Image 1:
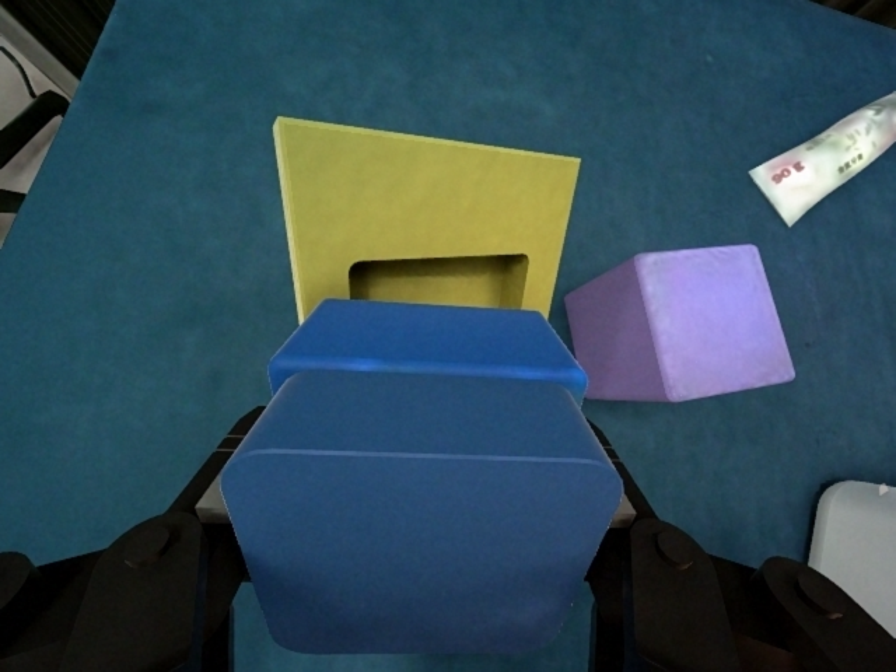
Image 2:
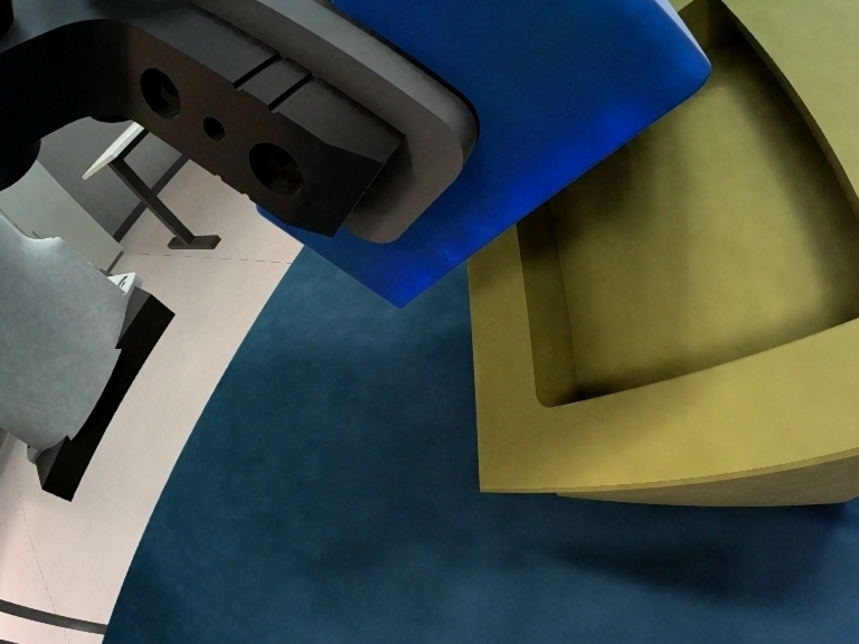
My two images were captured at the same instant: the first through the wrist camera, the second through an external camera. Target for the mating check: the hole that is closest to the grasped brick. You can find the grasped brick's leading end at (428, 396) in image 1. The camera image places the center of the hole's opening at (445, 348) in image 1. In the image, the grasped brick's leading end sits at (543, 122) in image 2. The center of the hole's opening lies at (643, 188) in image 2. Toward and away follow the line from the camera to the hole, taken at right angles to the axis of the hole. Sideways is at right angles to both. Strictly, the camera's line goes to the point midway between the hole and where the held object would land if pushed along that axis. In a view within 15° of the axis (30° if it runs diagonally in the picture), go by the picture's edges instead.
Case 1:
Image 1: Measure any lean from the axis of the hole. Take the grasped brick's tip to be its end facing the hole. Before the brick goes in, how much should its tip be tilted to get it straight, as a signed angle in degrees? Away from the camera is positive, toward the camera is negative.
-15°
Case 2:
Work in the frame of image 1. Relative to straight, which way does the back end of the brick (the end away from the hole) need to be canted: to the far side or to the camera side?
Far side
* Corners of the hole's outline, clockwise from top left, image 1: (347, 261), (530, 253), (505, 401), (359, 443)
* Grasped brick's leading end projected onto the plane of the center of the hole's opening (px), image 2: (594, 155)
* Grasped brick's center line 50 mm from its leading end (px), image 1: (423, 563)
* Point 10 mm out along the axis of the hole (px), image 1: (459, 360)
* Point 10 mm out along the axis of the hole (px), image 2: (611, 165)
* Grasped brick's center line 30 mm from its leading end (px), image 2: (410, 20)
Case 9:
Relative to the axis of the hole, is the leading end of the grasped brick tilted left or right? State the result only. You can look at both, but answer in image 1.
Right
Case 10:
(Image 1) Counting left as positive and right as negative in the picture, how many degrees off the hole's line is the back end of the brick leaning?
21°
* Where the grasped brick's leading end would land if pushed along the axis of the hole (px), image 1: (411, 373)
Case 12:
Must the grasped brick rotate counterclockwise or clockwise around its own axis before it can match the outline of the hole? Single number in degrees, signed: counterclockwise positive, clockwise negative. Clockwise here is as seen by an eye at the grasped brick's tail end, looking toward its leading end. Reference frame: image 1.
0
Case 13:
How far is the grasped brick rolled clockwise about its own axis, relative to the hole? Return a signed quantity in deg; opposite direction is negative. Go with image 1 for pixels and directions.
0
